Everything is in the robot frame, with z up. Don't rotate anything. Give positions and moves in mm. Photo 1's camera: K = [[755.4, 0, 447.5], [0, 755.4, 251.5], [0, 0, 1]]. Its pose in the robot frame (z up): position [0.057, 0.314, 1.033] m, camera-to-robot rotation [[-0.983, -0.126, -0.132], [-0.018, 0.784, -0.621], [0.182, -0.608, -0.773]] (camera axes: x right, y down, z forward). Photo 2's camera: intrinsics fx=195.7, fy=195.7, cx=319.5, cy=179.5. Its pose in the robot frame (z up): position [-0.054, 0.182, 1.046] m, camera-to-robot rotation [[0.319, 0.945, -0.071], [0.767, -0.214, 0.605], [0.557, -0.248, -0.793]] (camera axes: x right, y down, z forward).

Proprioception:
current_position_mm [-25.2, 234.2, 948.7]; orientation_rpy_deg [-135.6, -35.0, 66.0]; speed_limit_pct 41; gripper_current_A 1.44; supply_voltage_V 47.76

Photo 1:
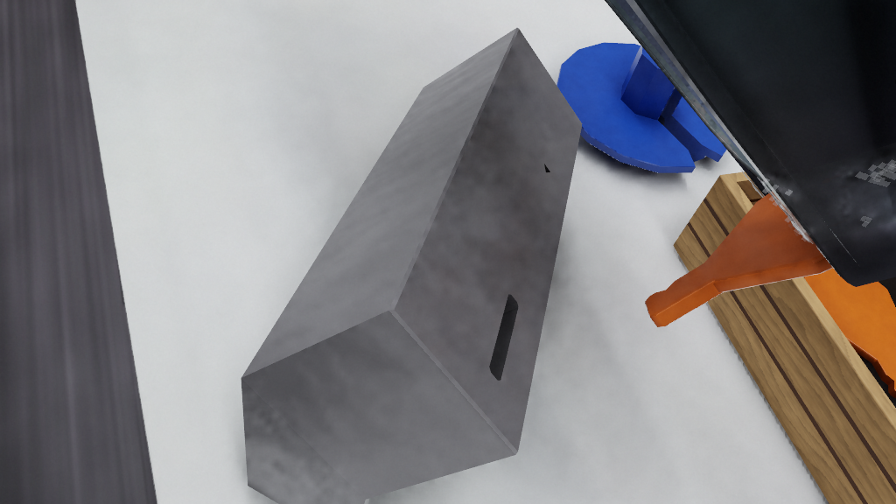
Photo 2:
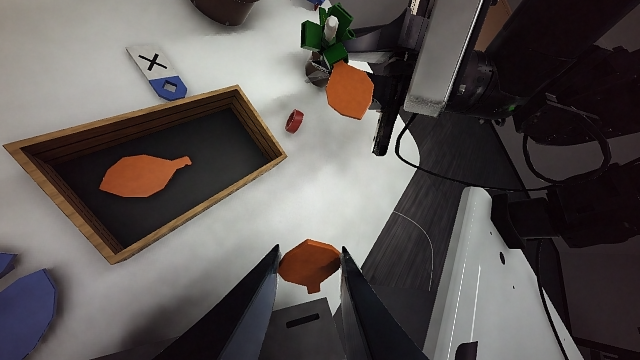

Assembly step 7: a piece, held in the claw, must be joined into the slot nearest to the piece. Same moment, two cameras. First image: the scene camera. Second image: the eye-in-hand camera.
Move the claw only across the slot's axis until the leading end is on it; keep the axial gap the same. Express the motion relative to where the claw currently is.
[2.9, -4.9, 2.5]
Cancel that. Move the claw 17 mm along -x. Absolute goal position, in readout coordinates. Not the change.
[-42.2, 234.2, 948.7]
